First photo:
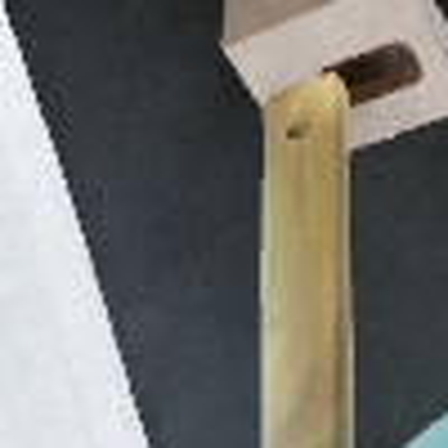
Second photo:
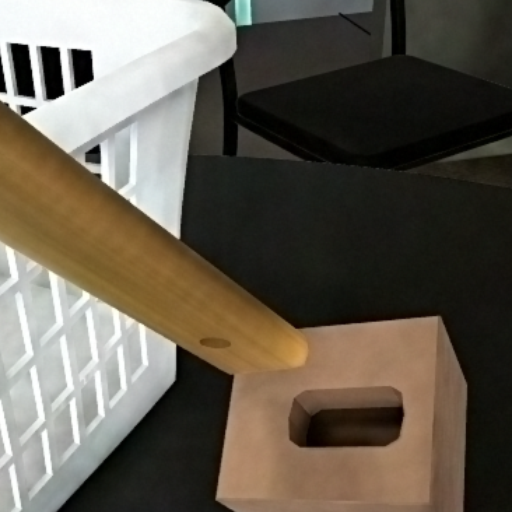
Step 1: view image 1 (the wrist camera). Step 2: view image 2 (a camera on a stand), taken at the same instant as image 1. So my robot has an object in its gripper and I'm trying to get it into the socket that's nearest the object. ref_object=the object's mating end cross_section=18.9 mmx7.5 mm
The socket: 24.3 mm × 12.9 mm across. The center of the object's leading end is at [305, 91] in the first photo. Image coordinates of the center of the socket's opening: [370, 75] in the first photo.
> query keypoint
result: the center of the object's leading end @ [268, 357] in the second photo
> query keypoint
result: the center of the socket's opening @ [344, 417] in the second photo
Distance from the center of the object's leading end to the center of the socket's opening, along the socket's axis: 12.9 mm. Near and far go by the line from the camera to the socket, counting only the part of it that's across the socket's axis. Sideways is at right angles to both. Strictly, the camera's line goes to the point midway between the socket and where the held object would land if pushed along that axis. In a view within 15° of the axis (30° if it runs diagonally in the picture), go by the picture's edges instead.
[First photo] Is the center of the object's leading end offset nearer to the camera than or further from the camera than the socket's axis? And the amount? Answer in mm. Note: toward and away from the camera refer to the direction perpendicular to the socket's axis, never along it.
Nearer, 2.3 mm

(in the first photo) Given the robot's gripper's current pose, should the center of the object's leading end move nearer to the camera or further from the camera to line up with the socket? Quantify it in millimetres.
Further, 2.3 mm

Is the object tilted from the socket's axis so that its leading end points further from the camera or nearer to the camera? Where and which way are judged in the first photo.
Nearer

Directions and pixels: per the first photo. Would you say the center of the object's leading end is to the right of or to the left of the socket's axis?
Left

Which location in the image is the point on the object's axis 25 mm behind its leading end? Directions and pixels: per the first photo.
[305, 154]

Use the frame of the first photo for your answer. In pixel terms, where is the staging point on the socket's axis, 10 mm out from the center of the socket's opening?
[371, 93]

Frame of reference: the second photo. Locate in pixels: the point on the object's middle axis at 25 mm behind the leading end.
[202, 312]

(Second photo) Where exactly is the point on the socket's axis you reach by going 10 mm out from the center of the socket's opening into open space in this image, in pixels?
[328, 398]

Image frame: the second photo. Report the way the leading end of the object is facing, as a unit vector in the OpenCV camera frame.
[0.50, 0.24, 0.83]

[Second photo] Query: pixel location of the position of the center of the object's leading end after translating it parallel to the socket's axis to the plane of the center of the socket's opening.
[291, 383]

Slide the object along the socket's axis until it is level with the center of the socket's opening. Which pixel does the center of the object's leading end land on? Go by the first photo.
[305, 68]
